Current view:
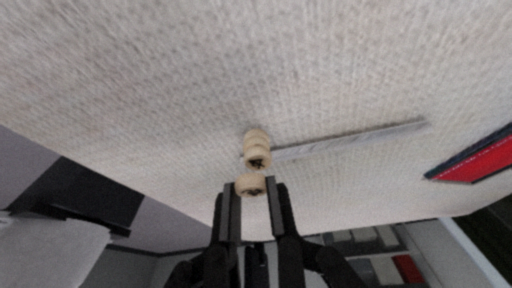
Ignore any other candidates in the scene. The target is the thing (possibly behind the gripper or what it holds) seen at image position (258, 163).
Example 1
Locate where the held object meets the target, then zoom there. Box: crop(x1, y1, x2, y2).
crop(190, 140, 290, 240)
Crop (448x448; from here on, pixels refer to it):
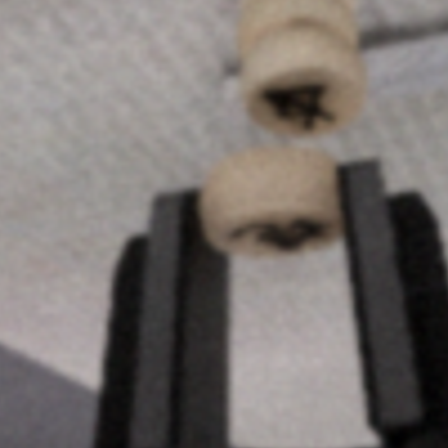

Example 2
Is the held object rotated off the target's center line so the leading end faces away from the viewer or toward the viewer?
Toward

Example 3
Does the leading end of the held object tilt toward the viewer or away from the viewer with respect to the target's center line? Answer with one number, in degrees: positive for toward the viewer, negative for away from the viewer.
7

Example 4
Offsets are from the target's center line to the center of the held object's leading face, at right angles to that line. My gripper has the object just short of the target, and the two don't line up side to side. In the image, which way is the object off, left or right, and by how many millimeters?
Left, 6.0 mm

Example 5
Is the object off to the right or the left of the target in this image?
The left

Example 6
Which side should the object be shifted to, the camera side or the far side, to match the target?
The far side, 3.5 mm.

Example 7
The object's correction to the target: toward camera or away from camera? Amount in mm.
Away from camera, 3.5 mm.
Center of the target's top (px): (304, 106)
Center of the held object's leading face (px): (274, 172)
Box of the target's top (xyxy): [244, 67, 366, 140]
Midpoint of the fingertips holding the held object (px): (280, 237)
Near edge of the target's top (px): (304, 66)
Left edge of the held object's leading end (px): (204, 177)
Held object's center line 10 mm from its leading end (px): (277, 230)
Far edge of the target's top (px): (305, 141)
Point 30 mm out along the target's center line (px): (314, 257)
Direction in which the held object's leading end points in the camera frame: [-0.07, -0.80, 0.59]
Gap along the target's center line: 16.3 mm
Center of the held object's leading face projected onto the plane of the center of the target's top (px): (272, 96)
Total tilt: 7°
